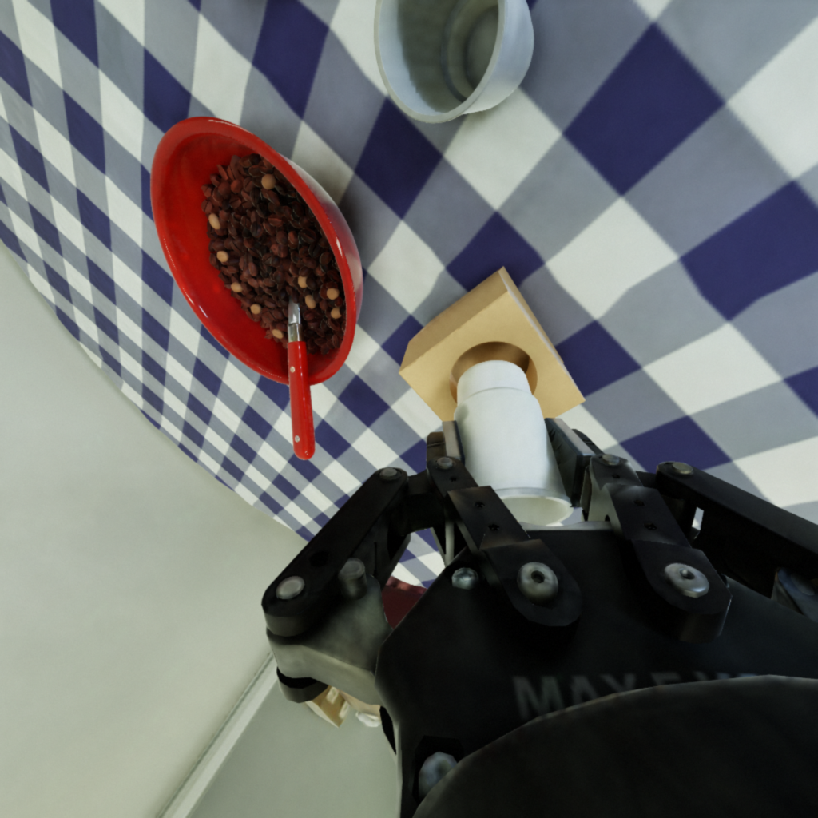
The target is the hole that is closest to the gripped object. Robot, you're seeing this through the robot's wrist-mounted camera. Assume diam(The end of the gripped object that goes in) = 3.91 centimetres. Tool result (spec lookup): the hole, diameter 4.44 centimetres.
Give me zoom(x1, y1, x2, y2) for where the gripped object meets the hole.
zoom(390, 230, 680, 520)
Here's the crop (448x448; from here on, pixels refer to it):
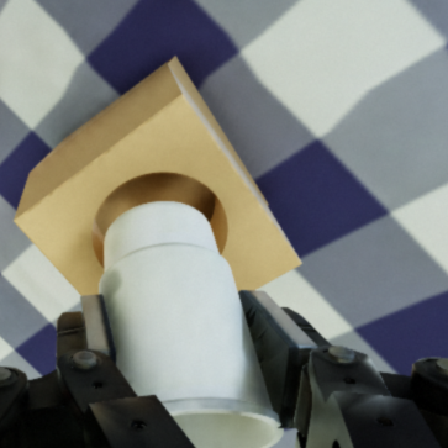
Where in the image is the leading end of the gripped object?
(155, 228)
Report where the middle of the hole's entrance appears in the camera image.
(158, 235)
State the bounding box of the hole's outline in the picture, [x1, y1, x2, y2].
[91, 172, 227, 291]
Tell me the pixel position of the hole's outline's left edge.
(93, 247)
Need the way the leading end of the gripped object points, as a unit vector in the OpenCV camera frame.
[0.00, -0.83, 0.56]
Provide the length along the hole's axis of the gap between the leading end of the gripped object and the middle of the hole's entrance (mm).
6.4
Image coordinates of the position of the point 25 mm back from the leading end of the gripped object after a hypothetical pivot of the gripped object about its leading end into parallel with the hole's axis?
(161, 266)
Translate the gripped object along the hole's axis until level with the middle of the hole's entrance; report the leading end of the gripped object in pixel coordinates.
(153, 220)
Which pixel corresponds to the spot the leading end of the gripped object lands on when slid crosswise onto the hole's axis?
(160, 244)
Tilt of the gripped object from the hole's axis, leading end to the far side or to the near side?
near side
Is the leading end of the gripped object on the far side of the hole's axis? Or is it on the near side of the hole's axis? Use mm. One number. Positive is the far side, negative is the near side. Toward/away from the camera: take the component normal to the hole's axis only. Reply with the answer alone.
-5.8
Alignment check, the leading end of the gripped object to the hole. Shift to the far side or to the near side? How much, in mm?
5.8 mm to the far side
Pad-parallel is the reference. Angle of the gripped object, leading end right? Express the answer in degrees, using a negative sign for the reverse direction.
-1
